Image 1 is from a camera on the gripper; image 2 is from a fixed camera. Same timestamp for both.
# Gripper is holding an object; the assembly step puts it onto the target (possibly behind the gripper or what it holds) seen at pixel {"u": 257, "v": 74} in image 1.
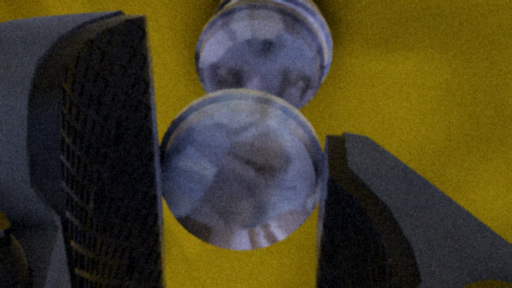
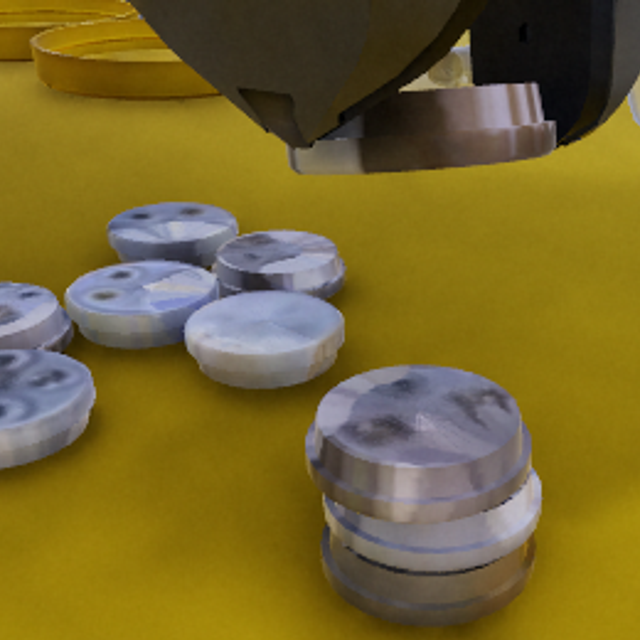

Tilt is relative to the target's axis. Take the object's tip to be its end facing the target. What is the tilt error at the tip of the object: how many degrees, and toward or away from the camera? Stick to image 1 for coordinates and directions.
13.7° away from the camera
